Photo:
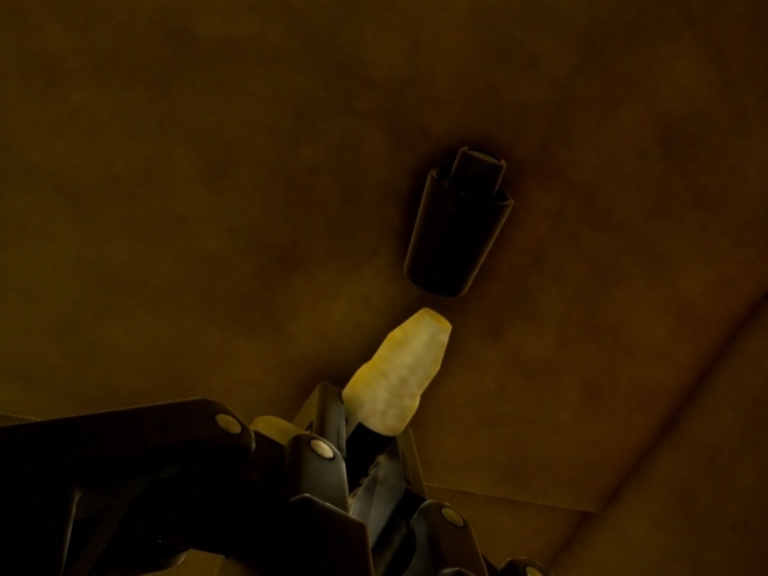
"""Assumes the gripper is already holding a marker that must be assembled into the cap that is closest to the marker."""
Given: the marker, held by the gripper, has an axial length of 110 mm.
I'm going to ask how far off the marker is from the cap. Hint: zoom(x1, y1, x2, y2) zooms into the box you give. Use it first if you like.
zoom(290, 130, 590, 430)
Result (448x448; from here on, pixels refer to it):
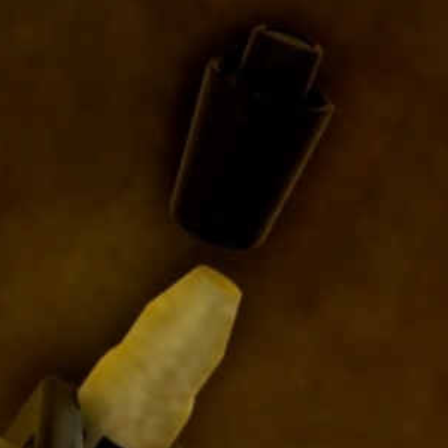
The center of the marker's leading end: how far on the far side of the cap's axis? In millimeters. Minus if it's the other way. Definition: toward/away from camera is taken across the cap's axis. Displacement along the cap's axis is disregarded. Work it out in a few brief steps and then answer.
Leading end at (220, 280), cap at (216, 222)
Gap along the axis ≈ 7.8 mm
Pushed straight in, it lands at (237, 238)
Its miss has a component of 7.3 px toward the camera
Scale that way ≈ 2.66 px/mm
Offset = 7.3 / 2.66 = 2.7 mm
=> -2.7
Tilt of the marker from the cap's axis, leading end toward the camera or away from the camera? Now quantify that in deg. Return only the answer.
Away, 13°
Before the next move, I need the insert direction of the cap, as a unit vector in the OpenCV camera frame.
[0.30, -0.85, -0.44]
